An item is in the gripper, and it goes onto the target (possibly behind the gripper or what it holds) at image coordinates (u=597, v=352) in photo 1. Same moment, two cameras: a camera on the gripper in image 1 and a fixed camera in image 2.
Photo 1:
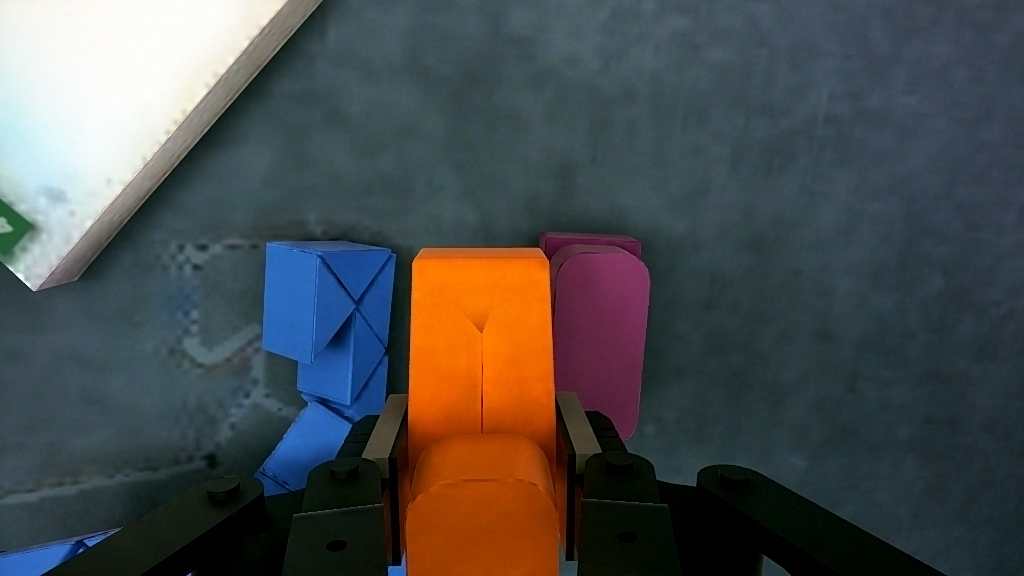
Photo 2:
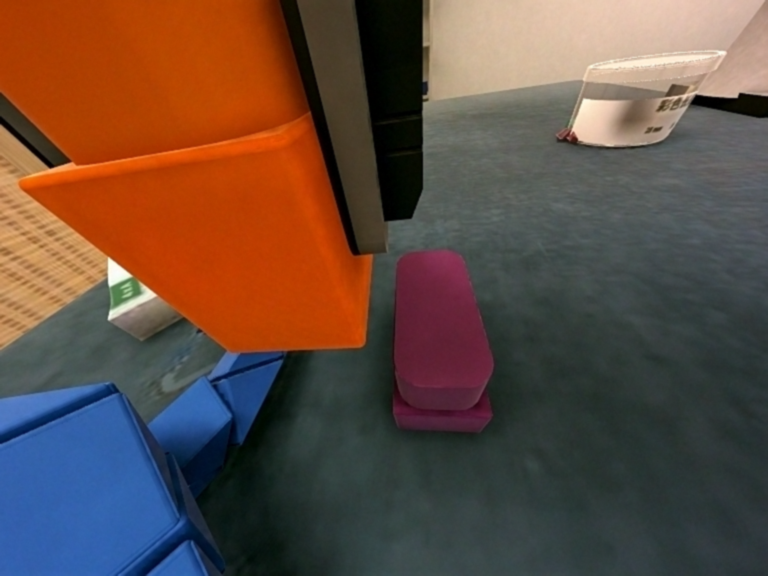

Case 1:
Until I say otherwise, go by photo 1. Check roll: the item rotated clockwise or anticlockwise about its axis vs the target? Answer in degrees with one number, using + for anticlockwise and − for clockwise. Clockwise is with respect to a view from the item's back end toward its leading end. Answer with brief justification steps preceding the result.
Across its leading end, its midline runs from (423, 368) to (541, 366)
Matched to the target, that would run from (423, 365) to (541, 369)
So it's rolled about 3° anticlockwise
Answer: 3

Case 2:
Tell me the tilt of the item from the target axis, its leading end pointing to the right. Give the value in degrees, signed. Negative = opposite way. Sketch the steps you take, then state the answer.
Leading end at (482, 367)
50 mm back along its center line: (481, 452)
If it were straight, that would be at (484, 451)
The difference has a component of 3.7 px to the left
At about 5.35 px/mm, that's 3.7 / 5.35 = 0.7 mm
Its back end leans asin(0.7 / 50) = 1° that way, so its leading end points to the right
Answer: 1

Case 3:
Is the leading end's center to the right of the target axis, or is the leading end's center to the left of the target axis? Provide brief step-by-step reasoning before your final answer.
Leading end at (482, 367), target at (597, 352)
Gap along the axis ≈ 20.3 mm
Pushed straight on, it lands at (482, 346)
Its miss has a component of 107.3 px to the left
Scale that way ≈ 3.36 px/mm
Offset = 107.3 / 3.36 = 31.9 mm
Answer: left

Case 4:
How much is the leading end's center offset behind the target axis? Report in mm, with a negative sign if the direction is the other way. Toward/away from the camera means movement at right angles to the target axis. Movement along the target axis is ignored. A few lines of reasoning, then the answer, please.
Photo 1: leading end at (482, 367), target at (597, 352)
Photo 2: leading end at (324, 259), target at (434, 300)
Let g be the gap along the axis, d the offset away from photo 1's camera, and s the offset to the right in photo 1
s ≈ -31.9 mm
In photo 1 it looks -12.8 mm out along the axis: 0.34 g + 0.91 d + 0.23 s = -12.8
In photo 2 it looks 10.7 mm out along the axis: 0.66 g - 0.66 d + 0.36 s = 10.7
Solving: g = 20.1 mm, d = -13.5 mm
Answer: -13.5
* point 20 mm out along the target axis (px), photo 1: (611, 374)
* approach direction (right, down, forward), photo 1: [-0.05, -0.19, 0.98]
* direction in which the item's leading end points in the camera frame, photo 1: [-0.04, -0.19, 0.98]
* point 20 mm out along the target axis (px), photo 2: (436, 255)
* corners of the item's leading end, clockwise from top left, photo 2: (304, 216), (376, 207), (365, 347), (228, 355)
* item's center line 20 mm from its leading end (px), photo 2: (298, 197)
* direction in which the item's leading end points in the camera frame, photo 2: [0.14, 0.70, 0.70]
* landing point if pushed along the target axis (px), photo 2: (341, 301)

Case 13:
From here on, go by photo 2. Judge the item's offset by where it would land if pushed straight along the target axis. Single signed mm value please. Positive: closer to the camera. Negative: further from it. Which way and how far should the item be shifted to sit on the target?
7.5

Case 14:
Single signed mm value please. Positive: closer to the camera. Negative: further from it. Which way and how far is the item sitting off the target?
-7.5
